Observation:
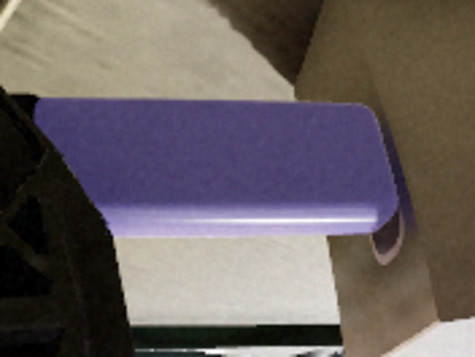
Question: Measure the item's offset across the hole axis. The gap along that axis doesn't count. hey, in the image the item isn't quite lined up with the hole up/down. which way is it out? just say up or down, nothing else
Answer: up
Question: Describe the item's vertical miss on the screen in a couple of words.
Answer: Too far up
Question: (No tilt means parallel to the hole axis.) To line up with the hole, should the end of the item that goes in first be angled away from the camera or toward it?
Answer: toward
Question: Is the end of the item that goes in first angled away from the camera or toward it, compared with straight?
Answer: away
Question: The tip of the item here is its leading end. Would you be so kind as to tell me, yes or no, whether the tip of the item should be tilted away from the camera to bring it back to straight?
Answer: No
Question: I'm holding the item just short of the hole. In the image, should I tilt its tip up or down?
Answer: Up
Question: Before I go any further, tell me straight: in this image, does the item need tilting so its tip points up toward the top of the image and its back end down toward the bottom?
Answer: Yes
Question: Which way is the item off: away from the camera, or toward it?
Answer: toward
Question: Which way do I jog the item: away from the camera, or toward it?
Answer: away
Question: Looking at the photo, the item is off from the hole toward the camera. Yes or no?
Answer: Yes
